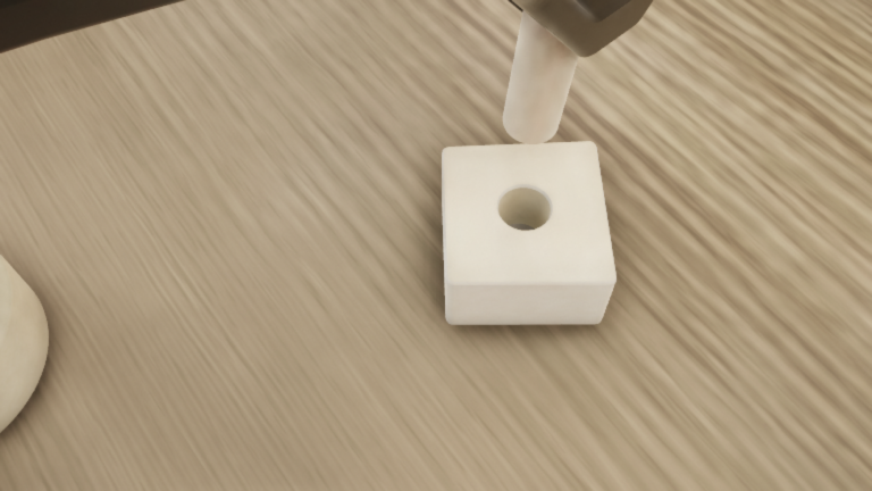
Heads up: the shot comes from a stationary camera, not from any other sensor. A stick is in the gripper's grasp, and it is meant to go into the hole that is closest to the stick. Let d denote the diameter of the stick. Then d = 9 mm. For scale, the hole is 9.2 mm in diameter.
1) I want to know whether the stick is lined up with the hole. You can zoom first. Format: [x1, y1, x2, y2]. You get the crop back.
[370, 0, 650, 280]
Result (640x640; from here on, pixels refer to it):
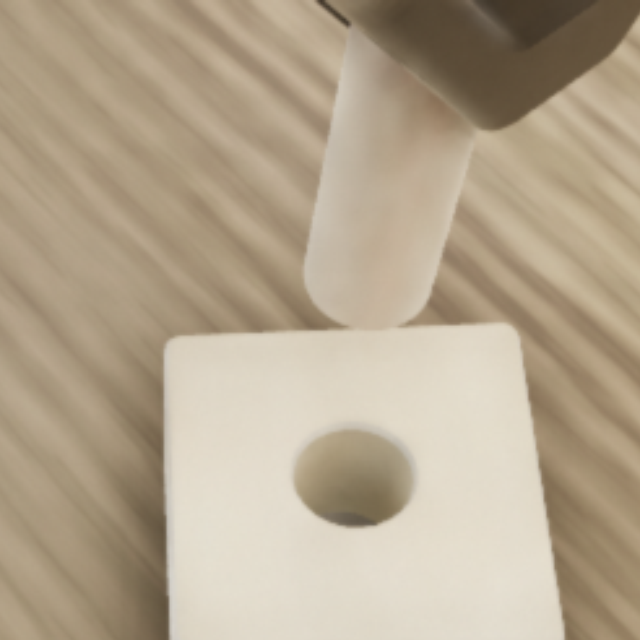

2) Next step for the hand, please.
Swing the stick's tail end 4 degrees to the left and 2 degrees further from the camera, pivoting on its bottom. Shift the stick 1.1 mm to the right and 3.6 mm nearer to the camera. Then push it straight in.

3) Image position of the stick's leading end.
(366, 280)

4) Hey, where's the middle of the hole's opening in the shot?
(354, 471)

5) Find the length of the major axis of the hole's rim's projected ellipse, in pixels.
124 px

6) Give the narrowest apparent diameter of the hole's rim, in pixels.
101 px

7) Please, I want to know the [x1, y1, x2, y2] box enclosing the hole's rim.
[292, 421, 416, 523]

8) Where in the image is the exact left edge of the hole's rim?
(293, 463)

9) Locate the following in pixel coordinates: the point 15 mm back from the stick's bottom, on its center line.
(401, 136)

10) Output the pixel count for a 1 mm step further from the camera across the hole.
10.7

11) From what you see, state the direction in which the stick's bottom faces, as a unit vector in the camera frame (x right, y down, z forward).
[-0.05, 0.48, 0.88]

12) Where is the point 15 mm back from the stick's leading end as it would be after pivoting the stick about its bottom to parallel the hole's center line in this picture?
(387, 127)

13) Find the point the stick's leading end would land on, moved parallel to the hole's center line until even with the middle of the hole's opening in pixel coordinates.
(345, 432)
